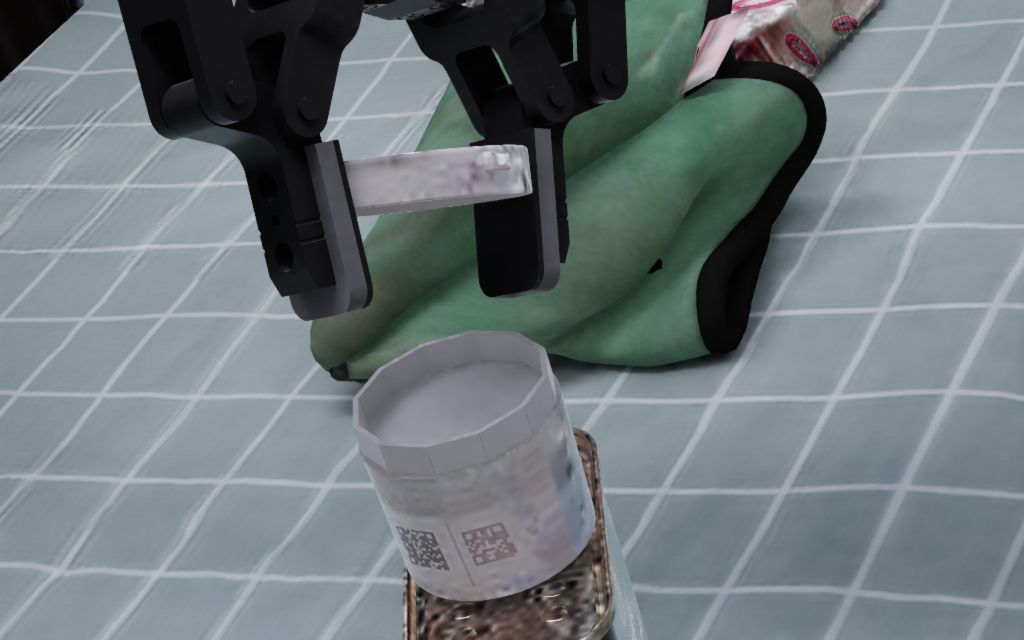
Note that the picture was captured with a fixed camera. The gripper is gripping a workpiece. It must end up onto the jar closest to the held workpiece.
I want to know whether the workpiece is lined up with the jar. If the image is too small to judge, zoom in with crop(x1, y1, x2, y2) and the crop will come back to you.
crop(70, 20, 690, 640)
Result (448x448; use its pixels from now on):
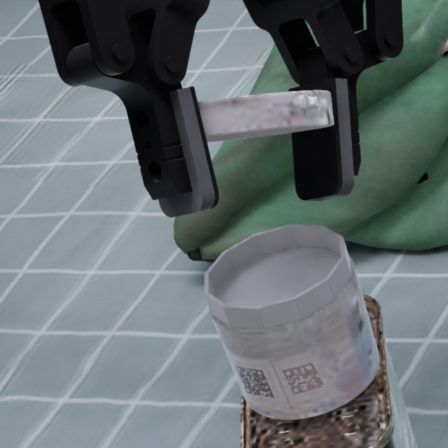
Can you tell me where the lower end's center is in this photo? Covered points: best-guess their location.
(248, 134)
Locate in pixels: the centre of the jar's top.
(273, 265)
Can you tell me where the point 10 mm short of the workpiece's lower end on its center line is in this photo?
(245, 103)
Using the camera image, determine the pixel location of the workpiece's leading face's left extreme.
(163, 144)
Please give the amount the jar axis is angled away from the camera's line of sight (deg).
60°
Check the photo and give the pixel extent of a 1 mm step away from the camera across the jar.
1.5
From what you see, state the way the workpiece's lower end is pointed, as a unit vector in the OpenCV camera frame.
[0.11, 0.99, 0.00]
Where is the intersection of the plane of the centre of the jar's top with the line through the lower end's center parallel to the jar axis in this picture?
(288, 253)
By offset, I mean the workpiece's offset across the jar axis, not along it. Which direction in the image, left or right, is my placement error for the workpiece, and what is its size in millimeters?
Right, 5.8 mm
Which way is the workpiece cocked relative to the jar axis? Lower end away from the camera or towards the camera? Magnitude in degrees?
towards, 29°
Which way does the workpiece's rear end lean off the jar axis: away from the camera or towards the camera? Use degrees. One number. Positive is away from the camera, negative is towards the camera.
29
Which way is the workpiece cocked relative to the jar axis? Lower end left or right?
left
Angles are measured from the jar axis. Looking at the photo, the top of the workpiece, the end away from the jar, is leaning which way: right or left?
right
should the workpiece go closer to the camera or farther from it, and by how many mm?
closer to the camera, 4.5 mm
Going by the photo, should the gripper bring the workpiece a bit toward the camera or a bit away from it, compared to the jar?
A bit toward the camera, 4.5 mm.
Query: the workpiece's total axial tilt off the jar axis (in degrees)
31°
